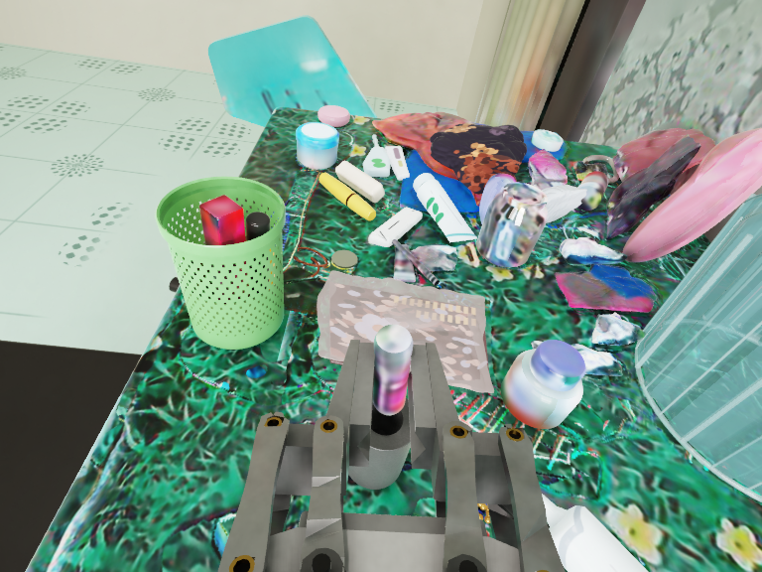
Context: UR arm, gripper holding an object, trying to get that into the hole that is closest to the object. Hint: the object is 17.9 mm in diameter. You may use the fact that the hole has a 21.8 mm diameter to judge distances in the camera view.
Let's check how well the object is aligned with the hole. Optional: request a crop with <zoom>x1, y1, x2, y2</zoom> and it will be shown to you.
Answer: <zoom>320, 310, 450, 440</zoom>
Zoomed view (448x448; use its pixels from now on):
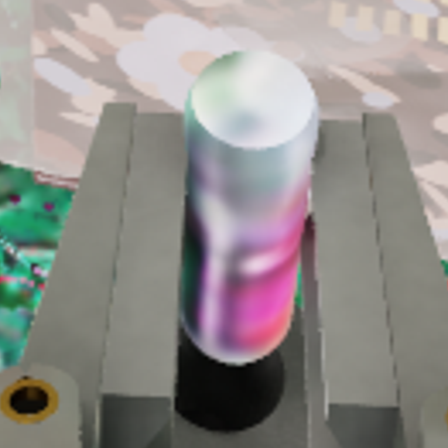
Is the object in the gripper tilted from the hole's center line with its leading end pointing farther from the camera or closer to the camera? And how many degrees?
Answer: 4 degrees farther
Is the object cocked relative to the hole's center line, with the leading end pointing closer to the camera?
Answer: no
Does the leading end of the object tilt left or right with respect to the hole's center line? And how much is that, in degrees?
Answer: 5 degrees right
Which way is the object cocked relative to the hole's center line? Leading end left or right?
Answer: right
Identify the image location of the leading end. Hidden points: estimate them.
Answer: [235, 317]
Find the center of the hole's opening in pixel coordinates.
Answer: [221, 371]
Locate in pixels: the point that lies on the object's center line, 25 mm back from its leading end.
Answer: [241, 235]
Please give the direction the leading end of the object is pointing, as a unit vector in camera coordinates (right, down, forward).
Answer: [-0.03, 0.69, 0.72]
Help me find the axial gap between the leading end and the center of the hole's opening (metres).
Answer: 0.018
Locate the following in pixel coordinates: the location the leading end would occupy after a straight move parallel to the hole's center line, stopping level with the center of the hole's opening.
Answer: [220, 373]
